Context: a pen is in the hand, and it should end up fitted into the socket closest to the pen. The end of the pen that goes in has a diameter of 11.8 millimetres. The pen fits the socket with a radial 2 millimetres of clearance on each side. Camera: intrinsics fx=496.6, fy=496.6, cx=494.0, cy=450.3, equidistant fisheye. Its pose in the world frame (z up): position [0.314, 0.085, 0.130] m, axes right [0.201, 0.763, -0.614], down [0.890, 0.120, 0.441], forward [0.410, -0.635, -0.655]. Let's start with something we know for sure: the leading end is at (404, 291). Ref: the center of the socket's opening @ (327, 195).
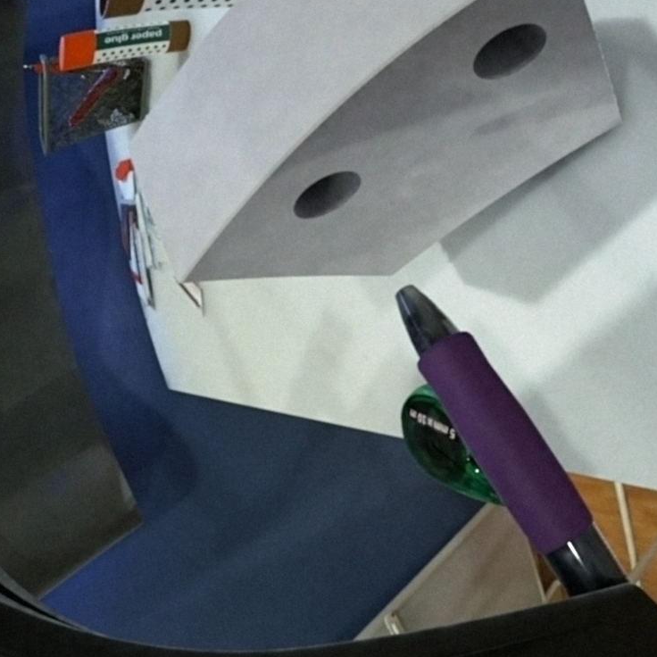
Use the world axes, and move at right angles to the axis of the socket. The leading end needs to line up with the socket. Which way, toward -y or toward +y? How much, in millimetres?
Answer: 5 mm -y
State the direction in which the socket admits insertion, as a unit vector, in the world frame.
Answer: [-0.91, -0.42, 0.00]
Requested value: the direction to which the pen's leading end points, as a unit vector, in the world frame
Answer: [-0.83, -0.55, -0.08]
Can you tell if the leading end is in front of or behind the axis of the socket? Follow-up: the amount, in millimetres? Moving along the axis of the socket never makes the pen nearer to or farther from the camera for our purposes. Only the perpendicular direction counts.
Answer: 5 mm in front
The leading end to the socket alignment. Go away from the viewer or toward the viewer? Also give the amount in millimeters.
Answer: 5 mm away
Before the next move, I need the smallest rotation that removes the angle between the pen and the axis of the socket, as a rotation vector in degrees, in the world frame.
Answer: [-2, 4, -9]
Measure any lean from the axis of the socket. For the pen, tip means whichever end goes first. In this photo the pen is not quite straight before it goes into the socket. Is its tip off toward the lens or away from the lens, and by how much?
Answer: Away from the lens, 9.8°
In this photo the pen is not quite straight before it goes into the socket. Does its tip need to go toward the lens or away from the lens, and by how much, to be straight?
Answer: Toward the lens, 9.8°
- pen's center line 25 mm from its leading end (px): (475, 400)
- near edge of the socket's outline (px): (317, 180)
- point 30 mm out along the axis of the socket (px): (393, 310)
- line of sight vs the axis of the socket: 61.1°
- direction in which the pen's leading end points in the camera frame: [-0.54, -0.84, 0.06]
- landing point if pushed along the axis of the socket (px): (338, 177)
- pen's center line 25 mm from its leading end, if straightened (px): (470, 405)
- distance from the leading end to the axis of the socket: 6 mm
